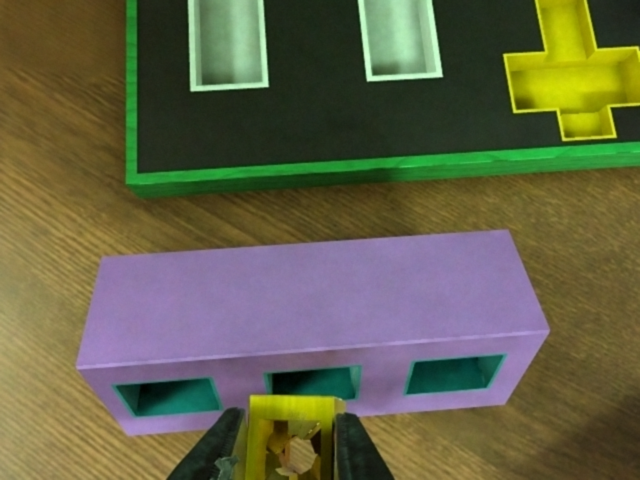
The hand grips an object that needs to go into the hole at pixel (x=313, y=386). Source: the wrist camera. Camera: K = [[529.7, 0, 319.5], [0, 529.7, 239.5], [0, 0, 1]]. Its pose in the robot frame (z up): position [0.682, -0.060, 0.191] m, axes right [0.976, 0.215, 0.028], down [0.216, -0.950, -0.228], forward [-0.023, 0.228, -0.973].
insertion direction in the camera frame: [-0.08, -0.76, 0.65]

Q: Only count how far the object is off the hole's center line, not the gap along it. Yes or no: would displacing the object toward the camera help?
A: No

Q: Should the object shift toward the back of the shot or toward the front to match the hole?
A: Toward the back

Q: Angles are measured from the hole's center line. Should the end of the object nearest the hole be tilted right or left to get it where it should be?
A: left

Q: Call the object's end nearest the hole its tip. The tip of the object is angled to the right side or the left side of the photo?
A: It is angled to the right side.
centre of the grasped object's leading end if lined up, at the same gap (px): [316, 423]

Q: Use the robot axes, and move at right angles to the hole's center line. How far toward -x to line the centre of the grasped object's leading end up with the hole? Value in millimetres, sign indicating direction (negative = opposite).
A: -4.7

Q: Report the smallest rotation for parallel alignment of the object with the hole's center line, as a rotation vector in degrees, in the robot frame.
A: [-20, -3, 5]

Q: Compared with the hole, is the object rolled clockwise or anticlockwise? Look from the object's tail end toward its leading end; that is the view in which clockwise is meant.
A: anticlockwise

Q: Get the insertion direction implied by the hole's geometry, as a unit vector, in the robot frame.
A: [-0.26, 0.85, -0.46]
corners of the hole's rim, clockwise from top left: [266, 373], [358, 366], [355, 398], [272, 405]
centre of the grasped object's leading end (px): [299, 397]

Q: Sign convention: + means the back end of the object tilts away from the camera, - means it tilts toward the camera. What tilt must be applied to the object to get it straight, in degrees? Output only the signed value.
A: -21

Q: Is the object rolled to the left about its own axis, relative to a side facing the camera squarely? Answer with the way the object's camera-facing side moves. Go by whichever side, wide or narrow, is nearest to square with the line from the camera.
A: yes

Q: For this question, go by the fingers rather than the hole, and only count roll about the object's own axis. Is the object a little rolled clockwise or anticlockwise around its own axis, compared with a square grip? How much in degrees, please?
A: anticlockwise, 12°
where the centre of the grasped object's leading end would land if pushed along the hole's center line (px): [297, 358]
